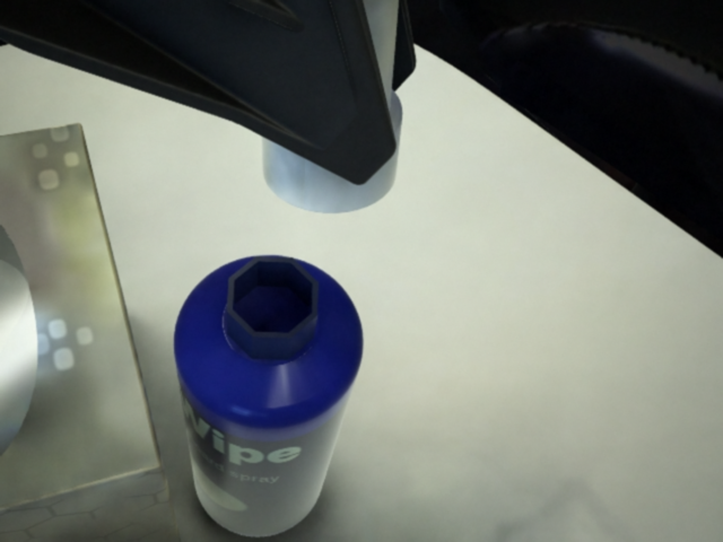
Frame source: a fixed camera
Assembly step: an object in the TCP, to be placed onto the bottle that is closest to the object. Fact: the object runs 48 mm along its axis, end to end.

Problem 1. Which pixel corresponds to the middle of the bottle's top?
(272, 296)
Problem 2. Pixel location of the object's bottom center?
(329, 170)
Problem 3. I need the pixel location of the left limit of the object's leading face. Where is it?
(262, 165)
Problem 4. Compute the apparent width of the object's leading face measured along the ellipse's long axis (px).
134
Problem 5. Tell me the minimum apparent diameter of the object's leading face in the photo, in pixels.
84
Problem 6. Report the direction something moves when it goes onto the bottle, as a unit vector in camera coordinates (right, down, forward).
[-0.12, 0.47, 0.88]
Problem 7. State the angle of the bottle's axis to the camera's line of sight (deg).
26.5
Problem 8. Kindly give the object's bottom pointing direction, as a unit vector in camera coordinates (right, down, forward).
[-0.06, 0.70, 0.71]
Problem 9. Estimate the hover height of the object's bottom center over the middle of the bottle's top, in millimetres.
37.4
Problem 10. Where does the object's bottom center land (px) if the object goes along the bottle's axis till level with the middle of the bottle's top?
(316, 253)
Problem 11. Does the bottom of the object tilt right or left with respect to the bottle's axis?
right
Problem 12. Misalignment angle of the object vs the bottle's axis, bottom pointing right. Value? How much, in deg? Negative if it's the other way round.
4.5
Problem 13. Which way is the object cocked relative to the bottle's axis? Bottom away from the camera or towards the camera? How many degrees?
15.9° towards
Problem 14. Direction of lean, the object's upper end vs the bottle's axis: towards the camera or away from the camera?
away
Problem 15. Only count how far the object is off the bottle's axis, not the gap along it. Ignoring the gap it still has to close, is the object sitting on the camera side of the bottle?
No
